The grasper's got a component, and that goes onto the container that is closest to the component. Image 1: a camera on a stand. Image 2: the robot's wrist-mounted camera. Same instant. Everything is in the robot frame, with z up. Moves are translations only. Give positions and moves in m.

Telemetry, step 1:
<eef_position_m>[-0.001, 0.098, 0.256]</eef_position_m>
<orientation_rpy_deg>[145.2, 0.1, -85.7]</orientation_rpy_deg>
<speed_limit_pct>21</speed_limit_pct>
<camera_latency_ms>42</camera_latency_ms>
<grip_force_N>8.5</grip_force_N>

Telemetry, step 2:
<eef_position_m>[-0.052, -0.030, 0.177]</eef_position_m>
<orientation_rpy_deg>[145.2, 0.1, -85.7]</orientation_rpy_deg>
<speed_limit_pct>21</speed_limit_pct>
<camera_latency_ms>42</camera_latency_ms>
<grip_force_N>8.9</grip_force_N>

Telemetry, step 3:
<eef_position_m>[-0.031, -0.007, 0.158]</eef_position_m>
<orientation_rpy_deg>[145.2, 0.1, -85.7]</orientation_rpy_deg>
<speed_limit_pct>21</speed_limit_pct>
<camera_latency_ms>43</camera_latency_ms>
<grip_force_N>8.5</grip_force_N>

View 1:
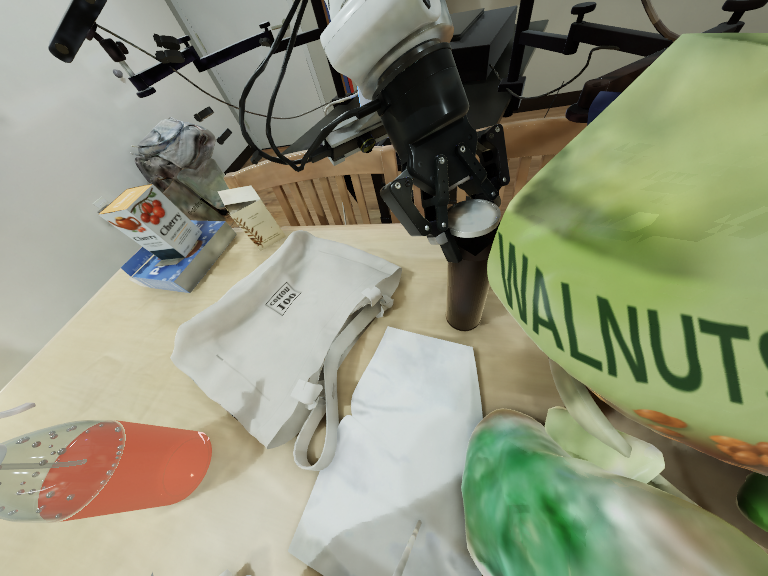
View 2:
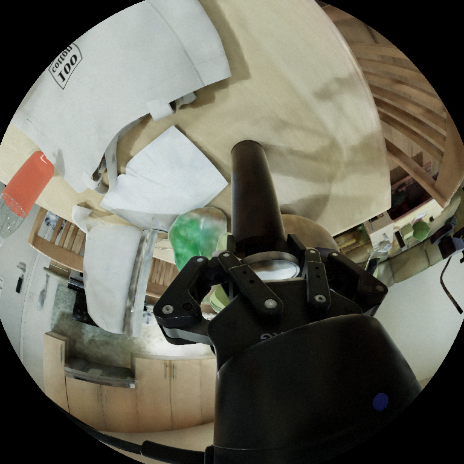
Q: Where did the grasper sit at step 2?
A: [-0.052, -0.030, 0.177]
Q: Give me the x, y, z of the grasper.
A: [-0.031, -0.007, 0.158]
